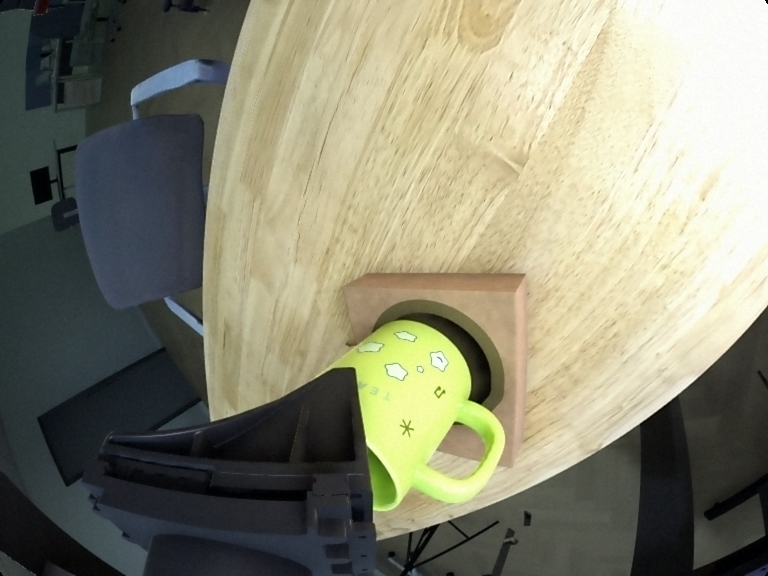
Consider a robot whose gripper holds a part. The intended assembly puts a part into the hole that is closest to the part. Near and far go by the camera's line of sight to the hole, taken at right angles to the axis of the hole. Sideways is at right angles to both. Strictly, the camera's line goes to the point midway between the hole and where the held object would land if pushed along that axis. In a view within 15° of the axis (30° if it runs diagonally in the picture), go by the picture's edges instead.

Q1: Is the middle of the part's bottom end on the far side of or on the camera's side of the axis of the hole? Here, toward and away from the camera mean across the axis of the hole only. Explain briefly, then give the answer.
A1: Leading end at [418, 370], hole at [432, 368]
Gap along the axis ≈ 3.1 mm
Pushed straight in, it lands at [420, 367]
Its miss has a component of 6.9 px away from the camera
Scale that way ≈ 0.99 px/mm
Offset = 6.9 / 0.99 = 7.0 mm
So: far side
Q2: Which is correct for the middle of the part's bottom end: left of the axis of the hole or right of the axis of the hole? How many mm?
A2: 7.2 mm left
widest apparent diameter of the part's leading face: 112 px
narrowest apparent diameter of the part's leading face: 79 px
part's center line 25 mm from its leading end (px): [400, 390]
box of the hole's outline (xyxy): [380, 312, 491, 416]
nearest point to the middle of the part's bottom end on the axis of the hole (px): [430, 371]
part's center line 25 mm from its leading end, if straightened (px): [401, 389]
